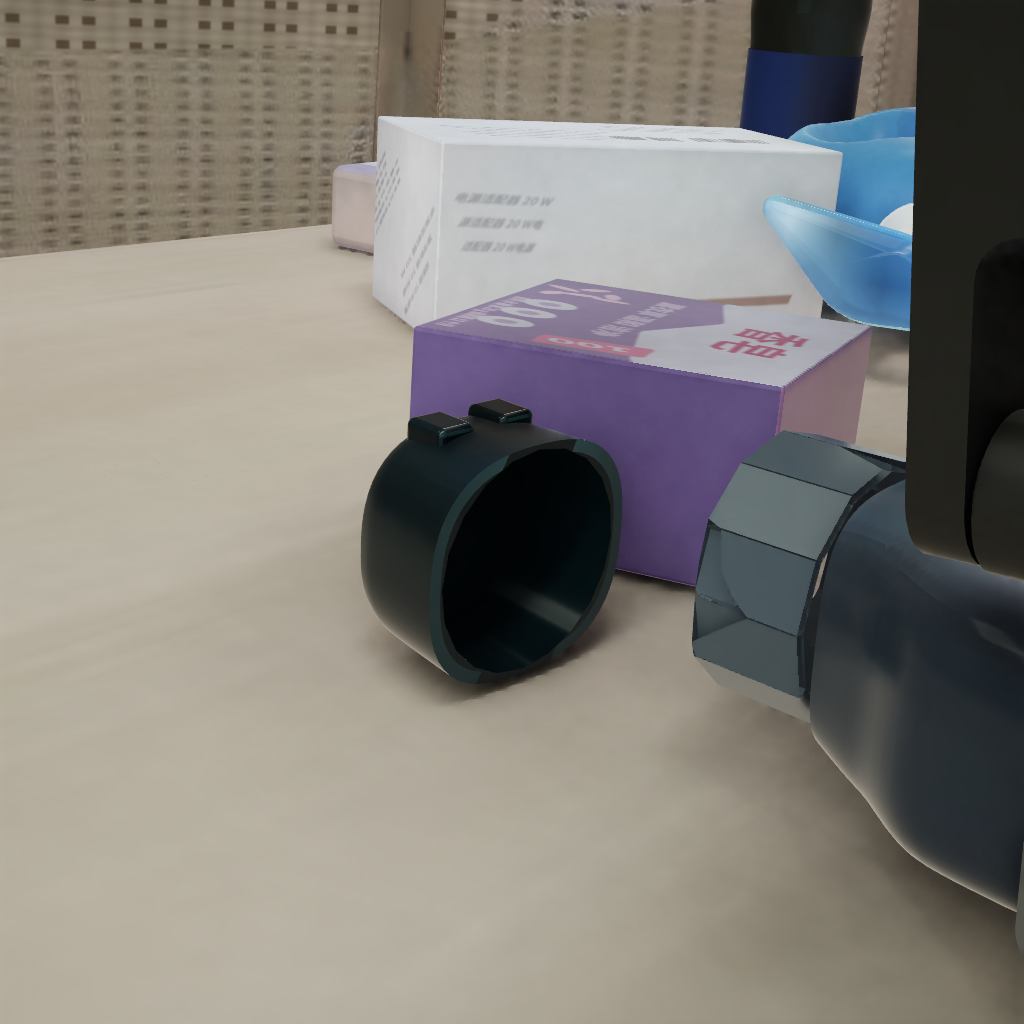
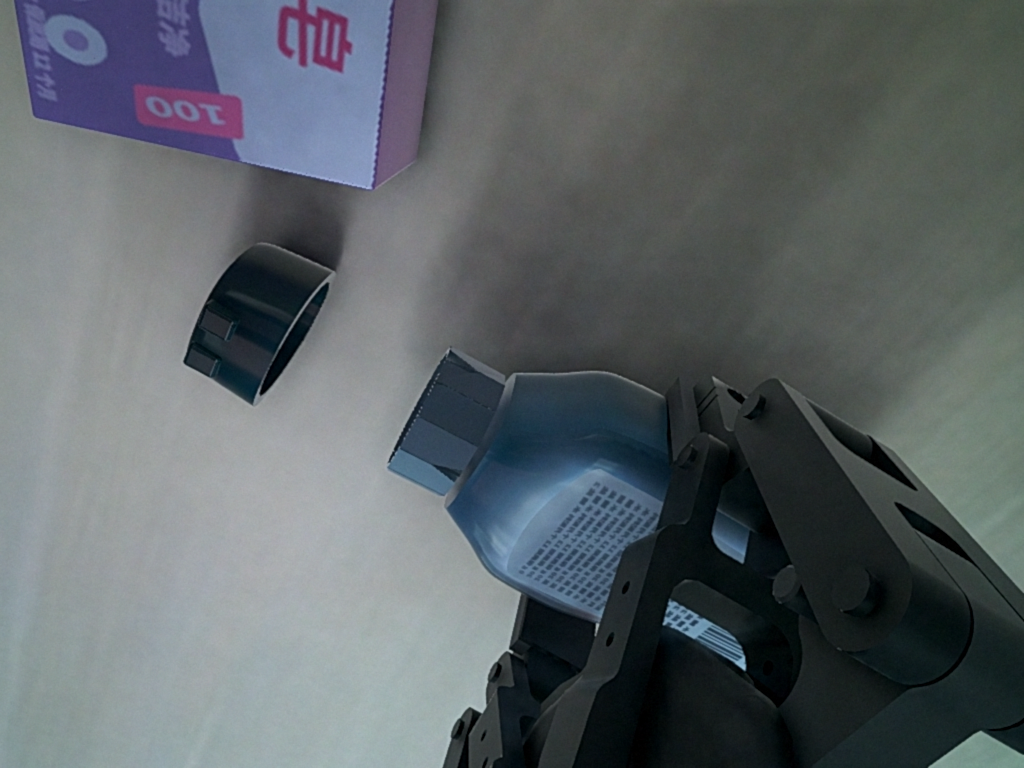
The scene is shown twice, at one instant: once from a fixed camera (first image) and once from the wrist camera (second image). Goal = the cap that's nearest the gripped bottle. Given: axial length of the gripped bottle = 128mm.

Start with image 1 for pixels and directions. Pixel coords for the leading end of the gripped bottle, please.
(767, 558)
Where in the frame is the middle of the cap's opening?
(531, 561)
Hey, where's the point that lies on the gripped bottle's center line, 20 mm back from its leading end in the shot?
(904, 605)
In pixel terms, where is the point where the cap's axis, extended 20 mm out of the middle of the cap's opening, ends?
(633, 608)
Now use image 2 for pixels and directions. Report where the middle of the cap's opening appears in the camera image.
(295, 338)
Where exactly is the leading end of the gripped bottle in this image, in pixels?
(417, 407)
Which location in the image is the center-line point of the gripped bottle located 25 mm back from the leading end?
(502, 452)
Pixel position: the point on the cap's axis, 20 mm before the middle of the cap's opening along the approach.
(363, 376)
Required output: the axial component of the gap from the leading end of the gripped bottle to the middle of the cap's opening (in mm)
35
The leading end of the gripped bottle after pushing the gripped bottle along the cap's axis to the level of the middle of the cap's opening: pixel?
(289, 335)
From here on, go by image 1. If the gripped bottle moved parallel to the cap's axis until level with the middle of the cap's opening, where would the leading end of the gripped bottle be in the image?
(572, 481)
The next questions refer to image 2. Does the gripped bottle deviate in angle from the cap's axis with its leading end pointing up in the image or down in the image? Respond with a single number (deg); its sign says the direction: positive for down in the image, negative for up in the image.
+1
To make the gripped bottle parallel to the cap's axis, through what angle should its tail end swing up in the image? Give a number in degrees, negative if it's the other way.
-1
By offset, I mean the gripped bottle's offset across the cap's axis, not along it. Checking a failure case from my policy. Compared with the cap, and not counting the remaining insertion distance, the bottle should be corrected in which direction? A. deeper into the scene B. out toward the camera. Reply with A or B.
A
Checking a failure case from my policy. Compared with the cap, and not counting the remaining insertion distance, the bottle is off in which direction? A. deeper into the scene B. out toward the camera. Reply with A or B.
B
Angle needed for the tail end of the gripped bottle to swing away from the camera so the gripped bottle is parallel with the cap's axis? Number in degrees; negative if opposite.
+3
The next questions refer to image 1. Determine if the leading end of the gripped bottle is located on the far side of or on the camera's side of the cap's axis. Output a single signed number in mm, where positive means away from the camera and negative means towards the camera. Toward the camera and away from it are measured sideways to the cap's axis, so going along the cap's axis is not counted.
+1
